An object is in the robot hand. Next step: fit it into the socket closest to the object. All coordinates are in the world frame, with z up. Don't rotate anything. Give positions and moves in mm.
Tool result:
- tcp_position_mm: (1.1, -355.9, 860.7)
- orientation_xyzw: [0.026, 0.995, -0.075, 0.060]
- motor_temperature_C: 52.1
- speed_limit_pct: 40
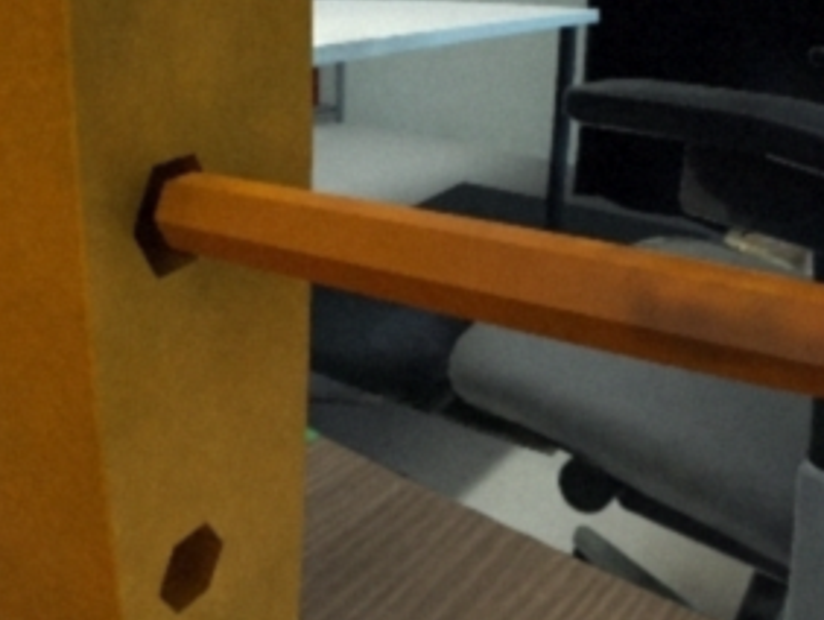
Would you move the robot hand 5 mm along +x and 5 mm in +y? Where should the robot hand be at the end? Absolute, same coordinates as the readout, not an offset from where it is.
(6.1, -350.9, 860.7)
